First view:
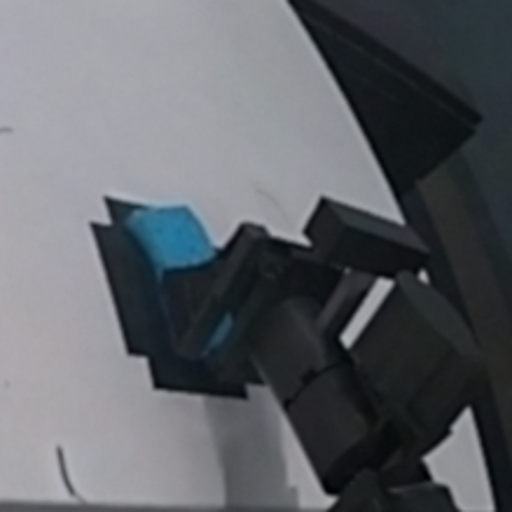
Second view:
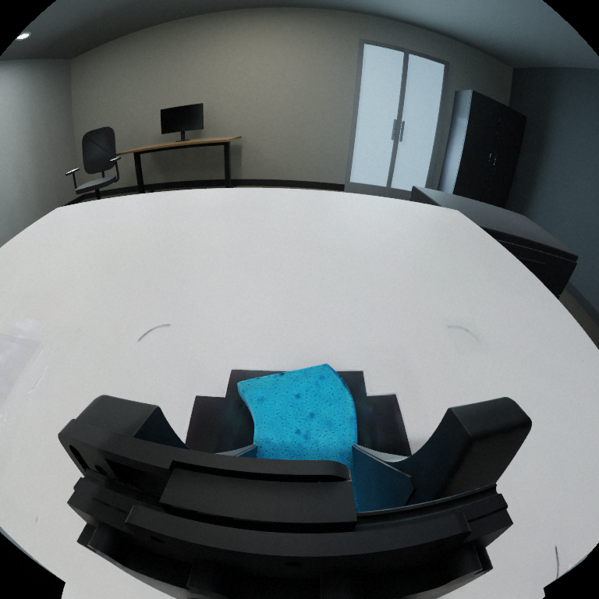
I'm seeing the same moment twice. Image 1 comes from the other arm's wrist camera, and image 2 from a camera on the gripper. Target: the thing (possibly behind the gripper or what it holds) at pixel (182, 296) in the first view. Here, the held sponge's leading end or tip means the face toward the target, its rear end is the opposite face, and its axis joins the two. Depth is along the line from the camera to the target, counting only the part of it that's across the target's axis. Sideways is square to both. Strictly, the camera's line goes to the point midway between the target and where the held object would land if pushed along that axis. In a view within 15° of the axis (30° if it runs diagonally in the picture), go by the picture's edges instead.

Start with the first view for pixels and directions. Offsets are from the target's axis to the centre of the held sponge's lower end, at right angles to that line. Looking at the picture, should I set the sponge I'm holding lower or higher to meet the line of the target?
lower
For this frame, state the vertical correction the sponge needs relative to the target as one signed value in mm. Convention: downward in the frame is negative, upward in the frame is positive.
-6 mm
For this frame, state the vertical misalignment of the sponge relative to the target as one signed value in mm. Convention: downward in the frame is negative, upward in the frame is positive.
+6 mm
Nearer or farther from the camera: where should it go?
nearer
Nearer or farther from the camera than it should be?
farther
